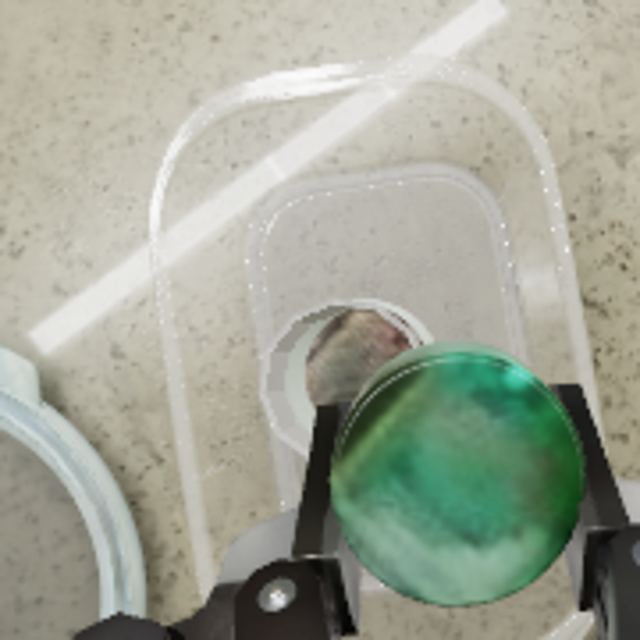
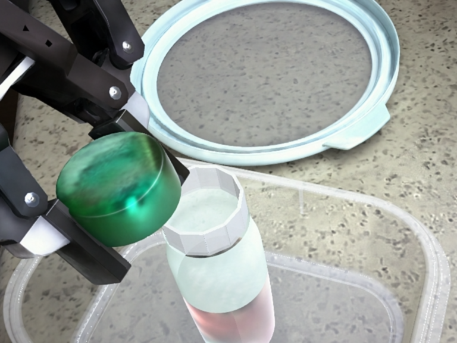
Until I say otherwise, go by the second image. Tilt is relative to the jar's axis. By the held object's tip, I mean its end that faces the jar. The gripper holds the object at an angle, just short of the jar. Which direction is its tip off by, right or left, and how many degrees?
Right, 6.0 degrees

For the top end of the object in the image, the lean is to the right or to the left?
left

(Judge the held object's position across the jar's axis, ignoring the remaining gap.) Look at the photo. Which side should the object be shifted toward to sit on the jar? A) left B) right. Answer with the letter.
B

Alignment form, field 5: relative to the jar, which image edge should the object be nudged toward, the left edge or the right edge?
Right edge

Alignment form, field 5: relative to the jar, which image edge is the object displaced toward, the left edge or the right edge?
Left edge

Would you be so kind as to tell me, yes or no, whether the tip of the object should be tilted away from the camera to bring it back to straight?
Yes

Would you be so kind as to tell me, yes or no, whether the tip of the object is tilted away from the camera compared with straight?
No

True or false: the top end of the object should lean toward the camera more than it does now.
True

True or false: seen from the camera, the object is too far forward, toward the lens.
True

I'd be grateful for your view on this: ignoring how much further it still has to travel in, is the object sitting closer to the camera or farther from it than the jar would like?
closer

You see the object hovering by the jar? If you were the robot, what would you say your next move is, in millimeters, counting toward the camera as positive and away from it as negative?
-6.2 mm
